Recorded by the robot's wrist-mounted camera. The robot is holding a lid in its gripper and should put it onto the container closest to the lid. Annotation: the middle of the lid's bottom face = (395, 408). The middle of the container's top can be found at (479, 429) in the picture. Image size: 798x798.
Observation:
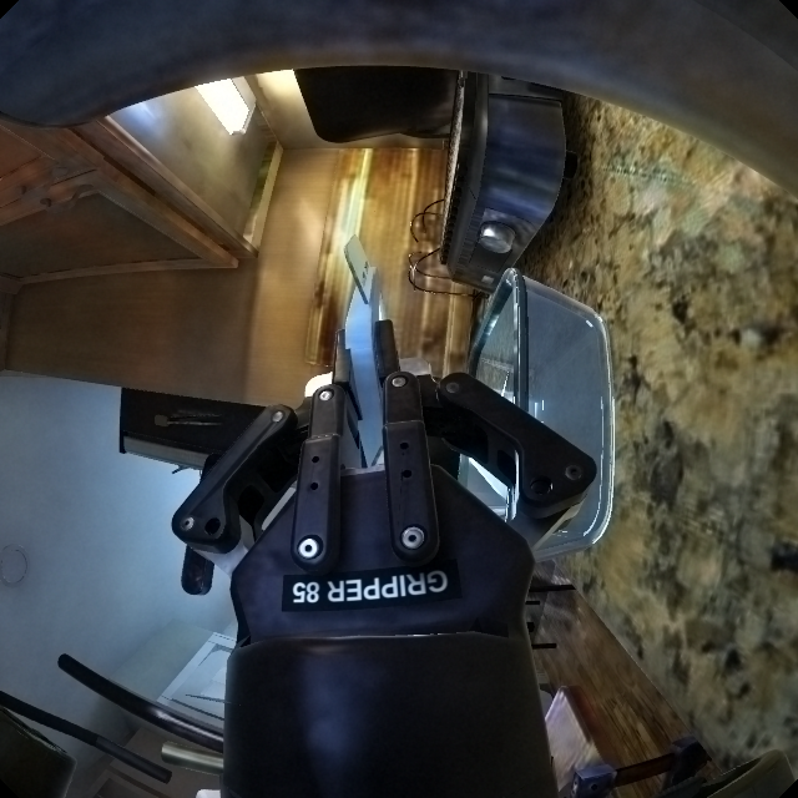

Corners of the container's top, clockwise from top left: (513, 243), (499, 588), (450, 544), (466, 355)
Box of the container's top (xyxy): [450, 243, 513, 588]
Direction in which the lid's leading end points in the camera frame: [0.99, -0.14, -0.04]
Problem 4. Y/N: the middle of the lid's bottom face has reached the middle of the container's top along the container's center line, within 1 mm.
No
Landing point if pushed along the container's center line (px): (477, 417)
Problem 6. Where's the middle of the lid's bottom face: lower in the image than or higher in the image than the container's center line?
Higher
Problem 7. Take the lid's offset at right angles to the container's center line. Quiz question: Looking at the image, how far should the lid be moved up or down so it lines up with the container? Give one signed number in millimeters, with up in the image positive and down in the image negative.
-7.7 mm
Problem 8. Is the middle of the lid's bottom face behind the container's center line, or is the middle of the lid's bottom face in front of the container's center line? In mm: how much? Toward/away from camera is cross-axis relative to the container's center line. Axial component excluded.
Unclear from this view: somewhere between 5.0 mm behind and 24.0 mm behind. I'd look again from closer, or from another side.
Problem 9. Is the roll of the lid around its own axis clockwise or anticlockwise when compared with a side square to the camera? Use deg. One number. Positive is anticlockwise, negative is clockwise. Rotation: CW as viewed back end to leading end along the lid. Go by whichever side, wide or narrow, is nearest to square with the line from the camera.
-32
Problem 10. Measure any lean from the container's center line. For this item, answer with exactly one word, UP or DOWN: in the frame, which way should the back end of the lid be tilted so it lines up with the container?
UP
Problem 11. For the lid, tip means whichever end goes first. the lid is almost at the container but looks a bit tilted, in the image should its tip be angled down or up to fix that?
its tip should be angled down.
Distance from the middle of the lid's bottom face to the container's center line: 14.1 mm
